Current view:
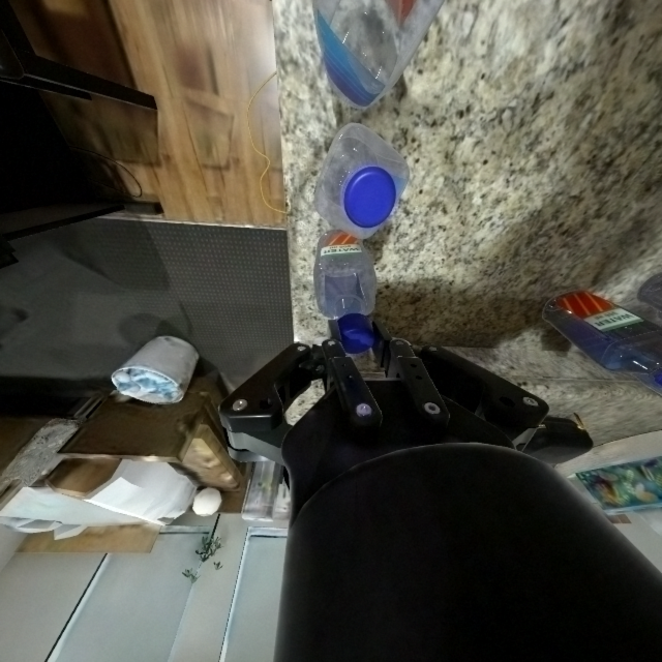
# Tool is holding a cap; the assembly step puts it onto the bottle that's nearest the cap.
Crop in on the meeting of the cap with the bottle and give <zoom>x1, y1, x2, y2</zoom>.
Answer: <zoom>310, 280, 420, 390</zoom>
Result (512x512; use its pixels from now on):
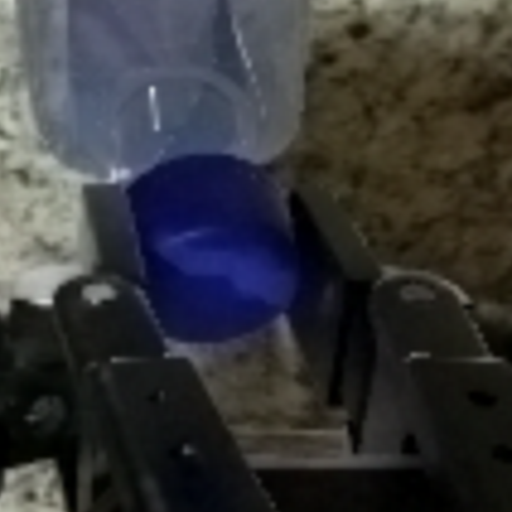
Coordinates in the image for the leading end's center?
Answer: (199, 218)
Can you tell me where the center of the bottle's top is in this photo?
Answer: (182, 180)
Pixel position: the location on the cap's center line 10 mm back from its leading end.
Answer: (206, 258)
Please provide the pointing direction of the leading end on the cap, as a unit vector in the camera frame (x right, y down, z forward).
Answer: [-0.04, -0.69, 0.72]
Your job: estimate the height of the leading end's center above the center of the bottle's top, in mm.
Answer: 11.8 mm
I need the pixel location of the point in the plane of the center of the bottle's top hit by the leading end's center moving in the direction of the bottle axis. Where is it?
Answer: (193, 179)
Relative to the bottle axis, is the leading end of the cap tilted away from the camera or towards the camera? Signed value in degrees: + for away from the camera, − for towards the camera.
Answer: -3.9
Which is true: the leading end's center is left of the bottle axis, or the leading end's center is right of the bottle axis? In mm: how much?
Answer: Right, 2.1 mm
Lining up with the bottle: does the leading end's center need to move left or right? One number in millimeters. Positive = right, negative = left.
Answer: -2.1
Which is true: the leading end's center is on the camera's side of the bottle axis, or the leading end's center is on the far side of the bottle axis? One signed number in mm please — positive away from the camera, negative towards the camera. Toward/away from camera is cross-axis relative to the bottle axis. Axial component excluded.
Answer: 0.0
